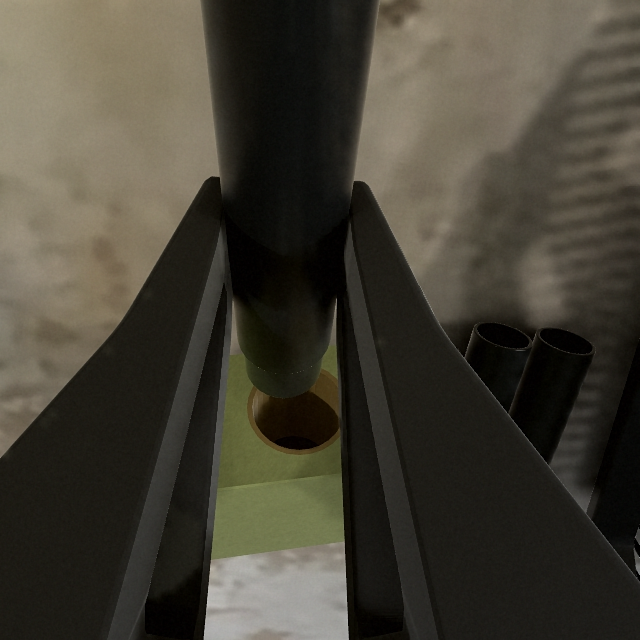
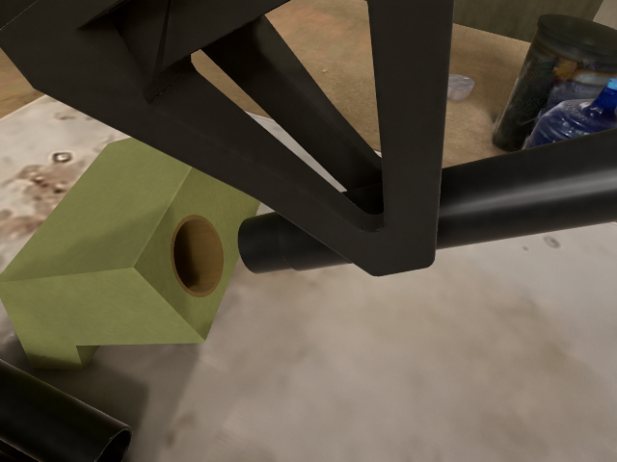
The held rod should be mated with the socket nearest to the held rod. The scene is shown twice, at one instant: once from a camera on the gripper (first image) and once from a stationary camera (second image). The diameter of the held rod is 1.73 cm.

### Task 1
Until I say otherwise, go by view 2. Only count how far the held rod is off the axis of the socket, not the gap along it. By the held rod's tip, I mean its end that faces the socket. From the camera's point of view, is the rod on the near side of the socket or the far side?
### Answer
The far side.
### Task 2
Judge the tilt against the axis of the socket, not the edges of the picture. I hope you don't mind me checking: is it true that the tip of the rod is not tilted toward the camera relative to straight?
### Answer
Yes
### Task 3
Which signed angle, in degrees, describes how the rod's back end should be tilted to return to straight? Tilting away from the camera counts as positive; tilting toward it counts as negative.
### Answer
+2°
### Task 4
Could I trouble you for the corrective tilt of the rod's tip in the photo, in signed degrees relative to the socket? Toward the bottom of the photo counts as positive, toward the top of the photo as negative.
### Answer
-4°
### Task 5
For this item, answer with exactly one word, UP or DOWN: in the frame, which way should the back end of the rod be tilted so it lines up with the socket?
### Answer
DOWN
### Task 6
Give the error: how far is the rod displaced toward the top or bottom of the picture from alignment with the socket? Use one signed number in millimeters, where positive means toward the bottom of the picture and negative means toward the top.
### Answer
-0.9 mm
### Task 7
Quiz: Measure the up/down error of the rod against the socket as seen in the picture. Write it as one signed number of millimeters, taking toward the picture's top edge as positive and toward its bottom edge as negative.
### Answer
+0.9 mm
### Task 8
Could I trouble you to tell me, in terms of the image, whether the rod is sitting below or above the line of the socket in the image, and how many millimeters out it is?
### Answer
Above, 0.9 mm
